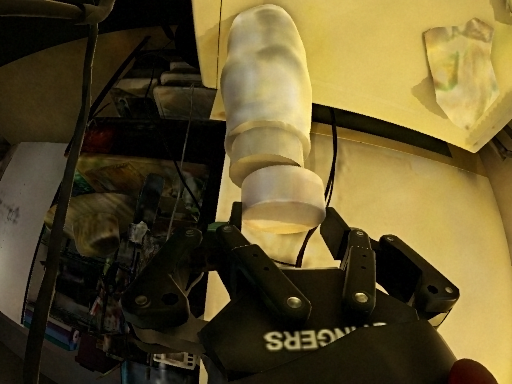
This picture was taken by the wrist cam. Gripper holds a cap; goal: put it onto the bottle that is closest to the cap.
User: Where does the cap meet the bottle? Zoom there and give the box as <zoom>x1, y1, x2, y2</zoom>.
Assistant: <zoom>190, 80, 370, 260</zoom>
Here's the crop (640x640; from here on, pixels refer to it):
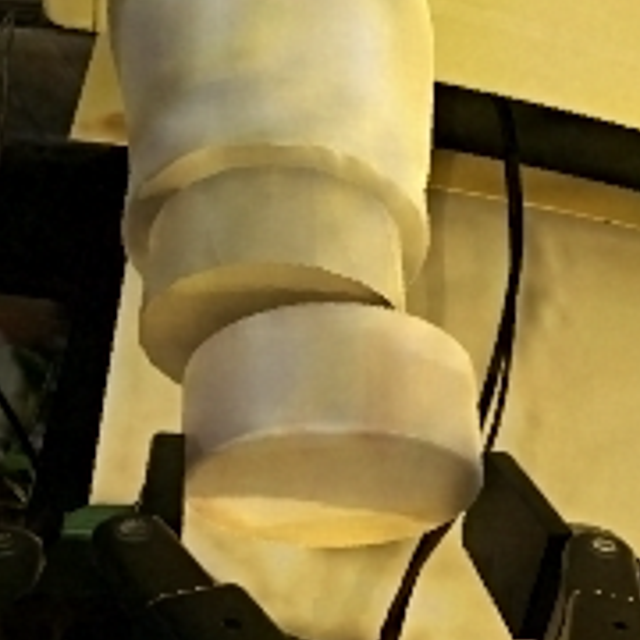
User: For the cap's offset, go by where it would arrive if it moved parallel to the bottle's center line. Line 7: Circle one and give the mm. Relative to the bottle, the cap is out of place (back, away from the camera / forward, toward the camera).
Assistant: Back, away from the camera, 10 mm
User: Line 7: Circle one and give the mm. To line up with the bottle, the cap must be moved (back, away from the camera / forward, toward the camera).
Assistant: Forward, toward the camera, 10 mm
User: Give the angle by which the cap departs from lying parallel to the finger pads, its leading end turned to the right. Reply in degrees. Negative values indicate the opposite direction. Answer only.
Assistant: 0
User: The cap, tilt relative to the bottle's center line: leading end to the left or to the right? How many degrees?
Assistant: 1° left
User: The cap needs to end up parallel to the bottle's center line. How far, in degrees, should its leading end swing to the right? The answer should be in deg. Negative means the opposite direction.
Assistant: 1
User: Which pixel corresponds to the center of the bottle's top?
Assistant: (273, 344)
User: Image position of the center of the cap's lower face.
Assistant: (328, 383)
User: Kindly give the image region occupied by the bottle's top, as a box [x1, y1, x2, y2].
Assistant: [138, 263, 407, 406]
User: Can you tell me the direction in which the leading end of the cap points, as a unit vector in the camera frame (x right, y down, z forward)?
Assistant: [0.03, -0.87, 0.49]
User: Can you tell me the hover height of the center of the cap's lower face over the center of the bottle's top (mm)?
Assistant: 3
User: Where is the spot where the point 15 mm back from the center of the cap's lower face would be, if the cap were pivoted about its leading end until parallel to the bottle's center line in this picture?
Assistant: (329, 447)
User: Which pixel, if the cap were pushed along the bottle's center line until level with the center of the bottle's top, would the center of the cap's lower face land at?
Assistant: (328, 370)
